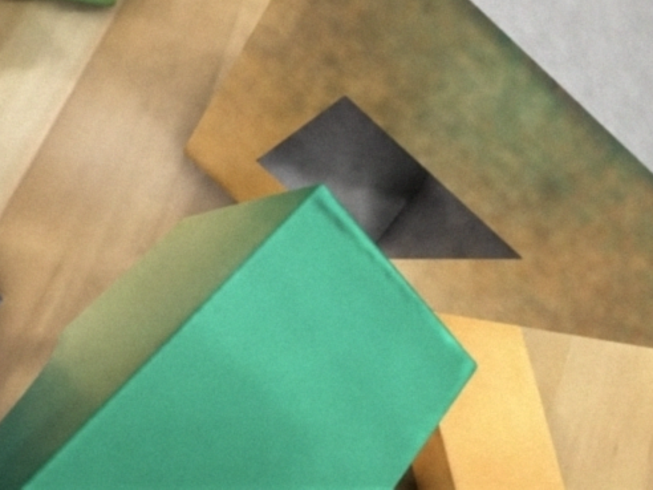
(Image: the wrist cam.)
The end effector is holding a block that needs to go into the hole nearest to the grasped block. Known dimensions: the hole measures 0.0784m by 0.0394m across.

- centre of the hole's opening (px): (357, 198)
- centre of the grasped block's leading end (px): (299, 273)
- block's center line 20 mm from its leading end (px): (225, 353)
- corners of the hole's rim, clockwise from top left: (255, 160), (345, 94), (524, 259), (365, 259)
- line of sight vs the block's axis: 73 degrees
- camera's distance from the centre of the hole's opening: 15.1 cm
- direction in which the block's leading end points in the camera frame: [0.64, -0.61, 0.46]
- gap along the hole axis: 21.1 mm
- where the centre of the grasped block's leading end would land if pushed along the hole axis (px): (365, 190)
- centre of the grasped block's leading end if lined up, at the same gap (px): (294, 276)
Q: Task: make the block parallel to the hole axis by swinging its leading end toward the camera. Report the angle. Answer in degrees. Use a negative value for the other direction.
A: 9
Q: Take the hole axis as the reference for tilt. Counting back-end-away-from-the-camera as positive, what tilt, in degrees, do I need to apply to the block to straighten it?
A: 9 degrees
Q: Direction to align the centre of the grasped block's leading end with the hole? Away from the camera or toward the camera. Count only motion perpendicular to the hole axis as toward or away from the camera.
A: away
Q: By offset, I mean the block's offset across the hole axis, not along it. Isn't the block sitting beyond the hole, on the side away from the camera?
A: No
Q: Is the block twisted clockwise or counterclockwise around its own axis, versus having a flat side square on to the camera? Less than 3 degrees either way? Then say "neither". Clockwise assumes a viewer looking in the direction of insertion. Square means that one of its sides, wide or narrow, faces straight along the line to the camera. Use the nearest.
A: clockwise
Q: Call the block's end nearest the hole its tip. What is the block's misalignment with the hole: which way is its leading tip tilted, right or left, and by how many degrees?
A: Right, 4 degrees
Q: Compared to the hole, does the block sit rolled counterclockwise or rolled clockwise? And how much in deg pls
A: 7 degrees clockwise
